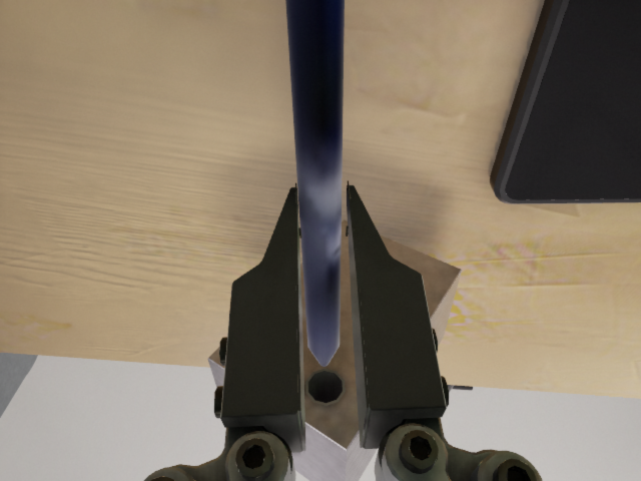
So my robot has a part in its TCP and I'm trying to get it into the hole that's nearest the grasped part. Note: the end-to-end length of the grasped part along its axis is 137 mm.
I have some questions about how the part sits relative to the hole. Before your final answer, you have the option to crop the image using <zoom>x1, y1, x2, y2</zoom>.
<zoom>250, 290, 380, 420</zoom>
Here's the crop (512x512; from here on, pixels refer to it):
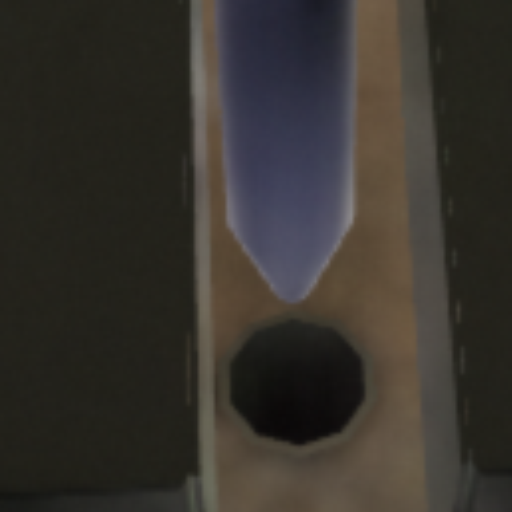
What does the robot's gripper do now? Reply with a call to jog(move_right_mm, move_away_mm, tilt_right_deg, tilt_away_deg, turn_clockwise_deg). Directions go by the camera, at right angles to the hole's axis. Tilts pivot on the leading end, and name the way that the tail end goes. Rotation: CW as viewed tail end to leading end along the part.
jog(0.3, -5.5, 0, 0, 0)
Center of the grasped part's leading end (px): (292, 287)
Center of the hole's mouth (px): (297, 380)
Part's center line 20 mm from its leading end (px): (288, 152)
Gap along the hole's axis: 6.7 mm
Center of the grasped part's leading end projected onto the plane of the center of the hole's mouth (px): (292, 327)
